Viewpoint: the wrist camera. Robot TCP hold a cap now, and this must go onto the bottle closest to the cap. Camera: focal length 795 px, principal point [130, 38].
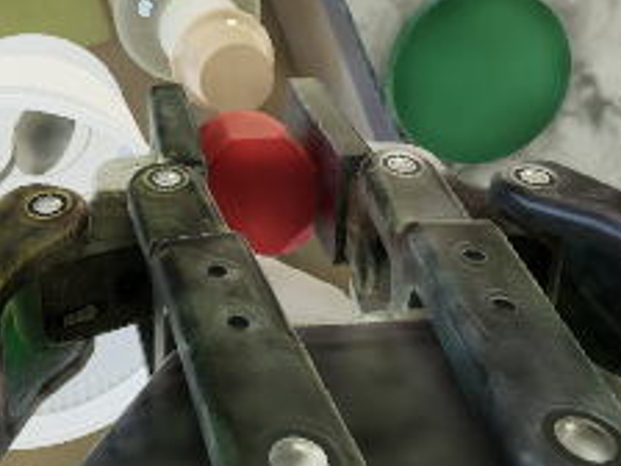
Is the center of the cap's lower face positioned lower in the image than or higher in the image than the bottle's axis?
Lower
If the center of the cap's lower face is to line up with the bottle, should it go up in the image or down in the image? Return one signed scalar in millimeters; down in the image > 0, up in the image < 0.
-10
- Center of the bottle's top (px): [236, 79]
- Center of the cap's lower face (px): [240, 166]
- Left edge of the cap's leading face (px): [180, 167]
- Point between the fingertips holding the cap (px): [230, 122]
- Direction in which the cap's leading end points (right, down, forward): [-0.06, -0.23, 0.97]
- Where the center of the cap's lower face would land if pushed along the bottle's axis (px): [216, 120]
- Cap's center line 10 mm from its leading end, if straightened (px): [250, 185]
